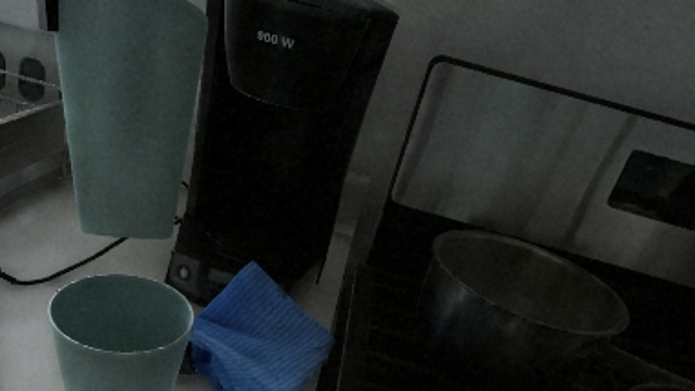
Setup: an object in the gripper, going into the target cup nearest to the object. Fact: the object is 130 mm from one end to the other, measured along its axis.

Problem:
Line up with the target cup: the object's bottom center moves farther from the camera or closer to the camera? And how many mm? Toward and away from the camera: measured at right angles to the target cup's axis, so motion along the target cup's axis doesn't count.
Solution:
Closer, 26.3 mm
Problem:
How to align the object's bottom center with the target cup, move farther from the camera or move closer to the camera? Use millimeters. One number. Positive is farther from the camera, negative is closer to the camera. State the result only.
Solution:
-26.3
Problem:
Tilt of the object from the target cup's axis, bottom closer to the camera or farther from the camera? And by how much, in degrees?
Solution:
Closer, 23.9°
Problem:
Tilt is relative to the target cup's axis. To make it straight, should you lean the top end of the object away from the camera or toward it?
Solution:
toward
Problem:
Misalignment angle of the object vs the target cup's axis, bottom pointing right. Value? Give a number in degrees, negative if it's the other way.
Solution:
1.9
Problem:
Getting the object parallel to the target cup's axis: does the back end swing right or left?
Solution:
Right
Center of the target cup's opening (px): [124, 310]
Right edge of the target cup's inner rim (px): [192, 314]
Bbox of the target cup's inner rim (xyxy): [51, 275, 191, 351]
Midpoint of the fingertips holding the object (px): [56, 31]
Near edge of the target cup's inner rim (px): [121, 352]
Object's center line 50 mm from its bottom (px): [128, 153]
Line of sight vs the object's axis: 87.0°
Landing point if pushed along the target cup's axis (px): [123, 287]
